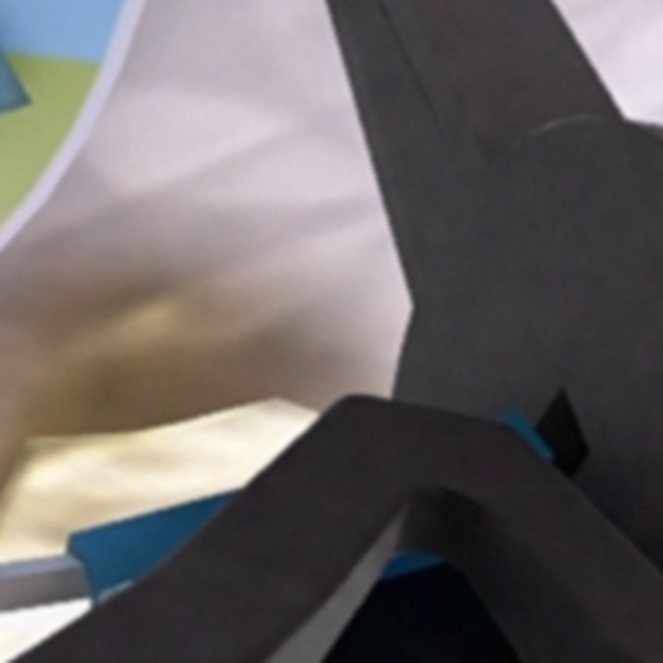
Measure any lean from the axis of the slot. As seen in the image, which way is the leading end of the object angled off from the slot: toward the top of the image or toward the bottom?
top
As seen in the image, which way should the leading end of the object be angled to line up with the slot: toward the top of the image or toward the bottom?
bottom
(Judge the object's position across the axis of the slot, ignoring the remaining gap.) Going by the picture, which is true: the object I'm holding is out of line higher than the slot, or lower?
lower
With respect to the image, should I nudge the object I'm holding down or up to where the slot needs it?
up
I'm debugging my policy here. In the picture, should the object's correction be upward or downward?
Upward
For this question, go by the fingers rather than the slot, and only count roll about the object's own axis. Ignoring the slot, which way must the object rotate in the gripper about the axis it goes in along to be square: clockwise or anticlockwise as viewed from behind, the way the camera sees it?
anticlockwise
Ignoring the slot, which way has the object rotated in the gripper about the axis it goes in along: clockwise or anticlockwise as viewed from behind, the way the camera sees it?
clockwise
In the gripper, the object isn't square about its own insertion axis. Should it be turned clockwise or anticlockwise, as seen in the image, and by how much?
anticlockwise, 13°
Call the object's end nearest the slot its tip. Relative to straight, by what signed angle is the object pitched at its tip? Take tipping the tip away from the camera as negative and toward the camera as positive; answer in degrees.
-13°
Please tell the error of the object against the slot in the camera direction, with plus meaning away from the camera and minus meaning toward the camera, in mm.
-1.9 mm
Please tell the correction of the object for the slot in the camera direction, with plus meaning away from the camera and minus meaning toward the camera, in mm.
+1.9 mm
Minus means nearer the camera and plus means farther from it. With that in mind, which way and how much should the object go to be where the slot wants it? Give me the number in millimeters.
+1.9 mm
